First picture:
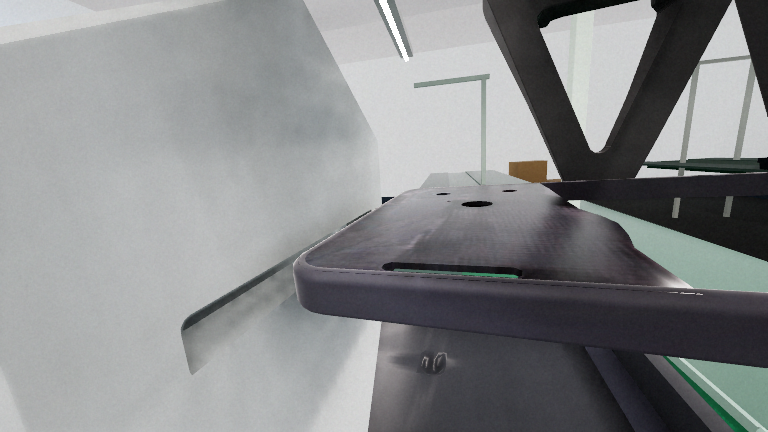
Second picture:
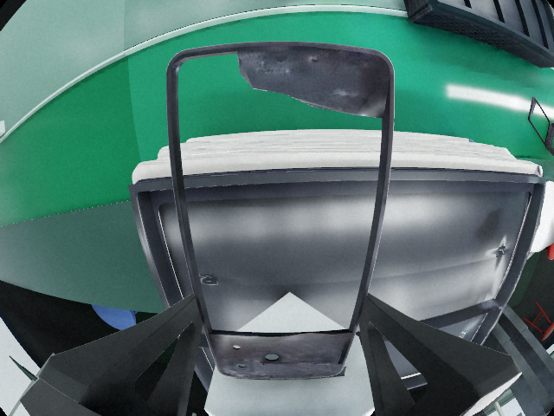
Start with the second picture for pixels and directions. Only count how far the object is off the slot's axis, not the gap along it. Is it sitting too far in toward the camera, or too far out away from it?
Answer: Too far in toward the camera

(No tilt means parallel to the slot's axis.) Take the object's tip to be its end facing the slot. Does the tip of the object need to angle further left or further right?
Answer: Further right

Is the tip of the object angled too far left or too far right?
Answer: Too far left

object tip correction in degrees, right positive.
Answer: 3

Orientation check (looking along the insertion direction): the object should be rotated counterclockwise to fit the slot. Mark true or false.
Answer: False

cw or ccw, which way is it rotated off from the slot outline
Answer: ccw

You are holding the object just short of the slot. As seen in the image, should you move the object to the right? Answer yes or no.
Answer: Yes

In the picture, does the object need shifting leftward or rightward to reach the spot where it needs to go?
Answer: It needs shifting rightward.

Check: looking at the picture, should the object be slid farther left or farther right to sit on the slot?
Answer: Farther right
